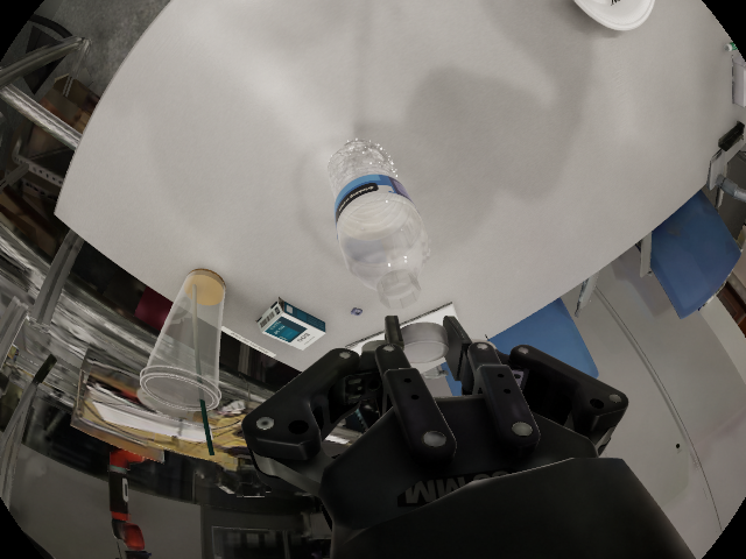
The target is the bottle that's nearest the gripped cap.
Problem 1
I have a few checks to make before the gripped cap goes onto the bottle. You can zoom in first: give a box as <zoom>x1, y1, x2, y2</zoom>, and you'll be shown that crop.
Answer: <zoom>350, 260, 470, 380</zoom>
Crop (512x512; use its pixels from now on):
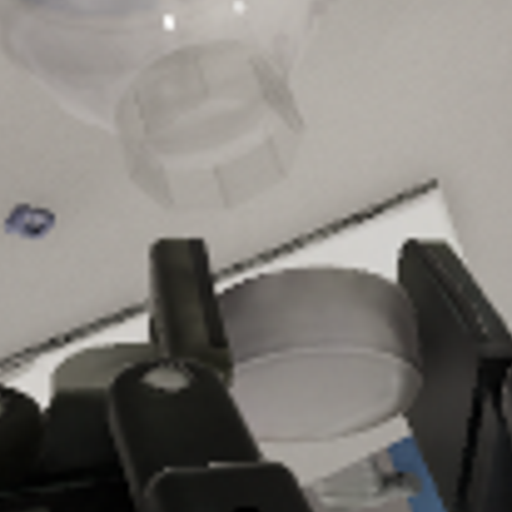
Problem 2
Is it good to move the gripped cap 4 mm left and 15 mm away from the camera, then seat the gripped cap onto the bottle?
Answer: No. That move goes the wrong way. Tilt the gripped cap's back end 10.9° right and 3.5° toward the camera, pivoting on its leading end. Shift the gripped cap 4 mm left and 15 mm toward the camera. Then slide it straight on.
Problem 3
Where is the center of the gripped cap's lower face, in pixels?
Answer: (303, 319)
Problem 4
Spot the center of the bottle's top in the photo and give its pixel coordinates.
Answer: (218, 155)
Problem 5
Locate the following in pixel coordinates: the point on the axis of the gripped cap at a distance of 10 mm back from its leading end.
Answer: (309, 387)
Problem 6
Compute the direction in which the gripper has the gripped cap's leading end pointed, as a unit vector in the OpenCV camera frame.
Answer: [0.00, -0.77, 0.64]
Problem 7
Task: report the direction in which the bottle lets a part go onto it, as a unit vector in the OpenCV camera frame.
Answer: [-0.17, -0.69, 0.71]
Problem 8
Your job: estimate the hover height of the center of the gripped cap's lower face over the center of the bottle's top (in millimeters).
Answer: 19
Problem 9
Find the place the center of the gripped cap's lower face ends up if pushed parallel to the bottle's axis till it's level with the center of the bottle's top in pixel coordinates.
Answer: (266, 210)
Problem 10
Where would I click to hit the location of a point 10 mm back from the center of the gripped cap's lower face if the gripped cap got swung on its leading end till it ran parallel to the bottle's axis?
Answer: (323, 381)
